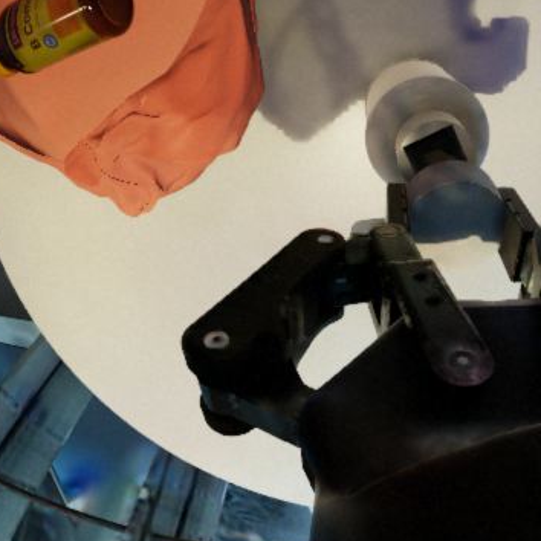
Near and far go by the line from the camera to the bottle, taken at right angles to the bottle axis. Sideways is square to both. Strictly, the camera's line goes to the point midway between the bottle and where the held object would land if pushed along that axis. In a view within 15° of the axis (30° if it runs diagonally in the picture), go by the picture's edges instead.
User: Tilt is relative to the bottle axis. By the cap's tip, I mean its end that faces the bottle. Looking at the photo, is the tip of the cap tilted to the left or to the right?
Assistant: To the right.
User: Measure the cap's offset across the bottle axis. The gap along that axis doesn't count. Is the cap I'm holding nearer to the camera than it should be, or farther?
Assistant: It's farther than it should be.
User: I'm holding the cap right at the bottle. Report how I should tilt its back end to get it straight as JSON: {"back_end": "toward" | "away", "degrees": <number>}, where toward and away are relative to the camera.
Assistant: {"back_end": "toward", "degrees": 3}
